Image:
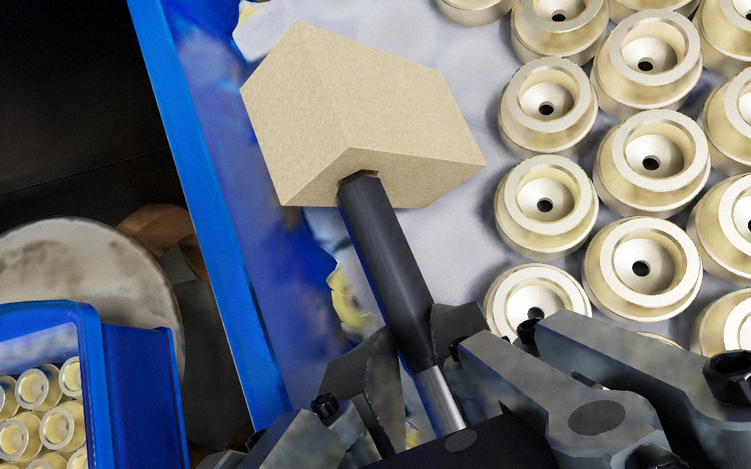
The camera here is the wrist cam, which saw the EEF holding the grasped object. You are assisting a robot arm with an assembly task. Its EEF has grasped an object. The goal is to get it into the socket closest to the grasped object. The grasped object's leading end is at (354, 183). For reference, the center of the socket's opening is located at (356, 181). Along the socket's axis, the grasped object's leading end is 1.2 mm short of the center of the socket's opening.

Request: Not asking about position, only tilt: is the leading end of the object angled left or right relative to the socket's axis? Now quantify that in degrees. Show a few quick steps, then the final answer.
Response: Leading end at (354, 183)
50 mm back along its center line: (412, 319)
If it were straight, that would be at (411, 320)
The difference has a component of 1.4 px right
At about 3.18 px/mm, that's 1.4 / 3.18 = 0.4 mm
Its back end leans asin(0.4 / 50) = 0° that way
Final answer: 0°
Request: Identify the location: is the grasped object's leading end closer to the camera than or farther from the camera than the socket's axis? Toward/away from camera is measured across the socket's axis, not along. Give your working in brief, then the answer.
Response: Leading end at (354, 183), socket at (356, 181)
Gap along the axis ≈ 1.2 mm
Pushed straight in, it lands at (353, 180)
Its miss has a component of 2.1 px closer to the camera
Scale that way ≈ 1.13 px/mm
Offset = 2.1 / 1.13 = 1.9 mm
Final answer: closer
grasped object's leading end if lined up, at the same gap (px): (357, 185)
